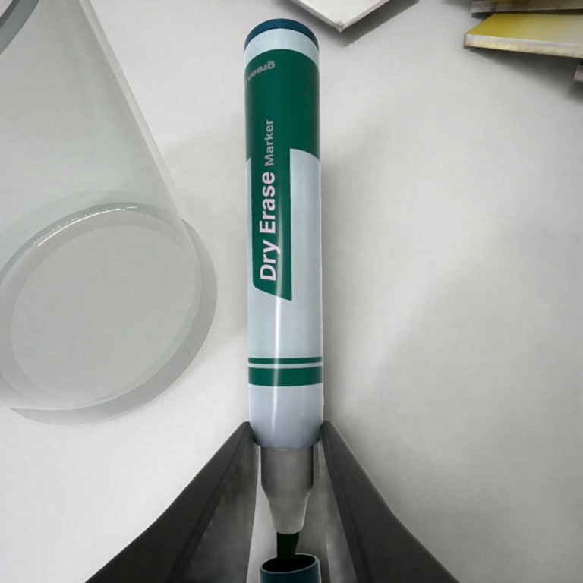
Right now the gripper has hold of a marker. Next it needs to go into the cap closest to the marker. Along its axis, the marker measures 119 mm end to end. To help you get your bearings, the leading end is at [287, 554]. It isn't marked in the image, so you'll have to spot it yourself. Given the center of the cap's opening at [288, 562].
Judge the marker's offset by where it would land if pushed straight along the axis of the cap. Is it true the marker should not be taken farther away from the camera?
No
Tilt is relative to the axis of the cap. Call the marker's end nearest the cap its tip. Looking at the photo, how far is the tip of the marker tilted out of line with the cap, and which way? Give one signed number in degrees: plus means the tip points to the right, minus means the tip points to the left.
-4°
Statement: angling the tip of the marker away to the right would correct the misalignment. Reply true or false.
true
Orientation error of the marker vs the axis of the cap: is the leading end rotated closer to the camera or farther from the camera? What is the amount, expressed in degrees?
16° farther
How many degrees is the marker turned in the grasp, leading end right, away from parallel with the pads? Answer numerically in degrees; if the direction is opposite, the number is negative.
-1
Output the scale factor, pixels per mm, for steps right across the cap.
4.3
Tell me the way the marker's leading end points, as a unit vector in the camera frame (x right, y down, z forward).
[0.02, 0.99, -0.13]
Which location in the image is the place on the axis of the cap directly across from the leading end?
[287, 543]
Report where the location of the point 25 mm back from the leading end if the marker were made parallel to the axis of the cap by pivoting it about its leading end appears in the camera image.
[277, 428]
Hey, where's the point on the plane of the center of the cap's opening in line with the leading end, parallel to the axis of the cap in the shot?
[288, 576]
